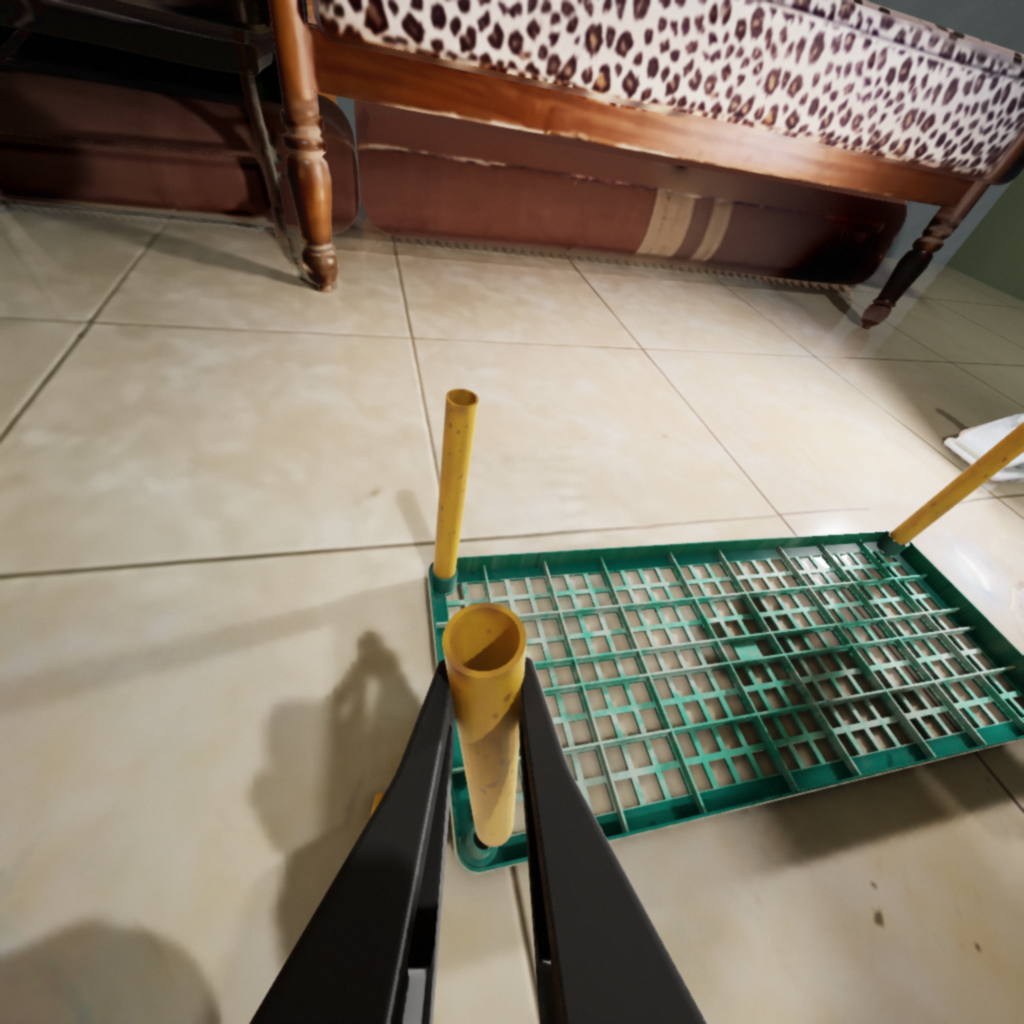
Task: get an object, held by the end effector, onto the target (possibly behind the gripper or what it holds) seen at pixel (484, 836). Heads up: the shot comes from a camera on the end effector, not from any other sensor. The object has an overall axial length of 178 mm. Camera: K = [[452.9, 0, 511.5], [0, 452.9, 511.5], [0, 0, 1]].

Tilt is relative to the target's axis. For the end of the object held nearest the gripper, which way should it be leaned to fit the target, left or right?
right
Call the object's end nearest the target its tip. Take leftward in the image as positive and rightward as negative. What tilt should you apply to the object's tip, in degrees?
9°
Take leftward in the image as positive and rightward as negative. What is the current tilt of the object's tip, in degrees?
-9°
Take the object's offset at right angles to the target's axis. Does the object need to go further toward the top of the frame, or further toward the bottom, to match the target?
Further toward the bottom
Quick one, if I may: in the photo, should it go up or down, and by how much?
Down, 1 mm
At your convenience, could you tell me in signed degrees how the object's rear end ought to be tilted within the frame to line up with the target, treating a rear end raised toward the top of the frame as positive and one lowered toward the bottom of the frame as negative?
-3°
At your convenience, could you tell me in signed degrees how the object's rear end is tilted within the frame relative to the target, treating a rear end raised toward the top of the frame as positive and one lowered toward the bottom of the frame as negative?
+3°
